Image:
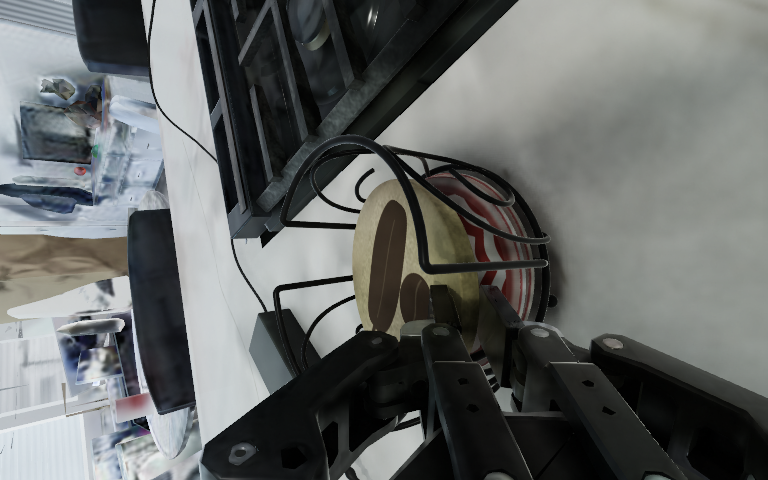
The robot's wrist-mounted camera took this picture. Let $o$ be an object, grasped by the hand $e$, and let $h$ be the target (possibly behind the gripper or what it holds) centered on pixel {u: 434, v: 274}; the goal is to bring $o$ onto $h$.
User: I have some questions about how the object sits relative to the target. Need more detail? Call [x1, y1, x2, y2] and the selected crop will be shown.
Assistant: [220, 20, 630, 430]
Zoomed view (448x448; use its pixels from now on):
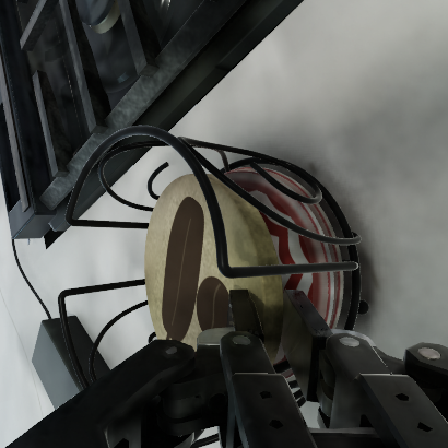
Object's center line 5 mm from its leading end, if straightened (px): (201, 285)
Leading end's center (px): (209, 284)
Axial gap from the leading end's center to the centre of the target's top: 16.7 mm
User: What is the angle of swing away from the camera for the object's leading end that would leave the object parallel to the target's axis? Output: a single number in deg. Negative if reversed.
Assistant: 11
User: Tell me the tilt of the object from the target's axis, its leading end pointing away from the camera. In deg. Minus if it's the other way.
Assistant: -11
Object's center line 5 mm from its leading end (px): (199, 285)
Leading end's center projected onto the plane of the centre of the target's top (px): (234, 280)
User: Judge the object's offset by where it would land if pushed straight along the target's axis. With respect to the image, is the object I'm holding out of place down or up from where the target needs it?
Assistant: down
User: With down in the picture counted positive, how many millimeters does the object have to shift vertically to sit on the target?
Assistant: -1.4 mm
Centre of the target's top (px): (234, 277)
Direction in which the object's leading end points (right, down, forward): [0.87, -0.07, 0.48]
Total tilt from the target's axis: 11 degrees
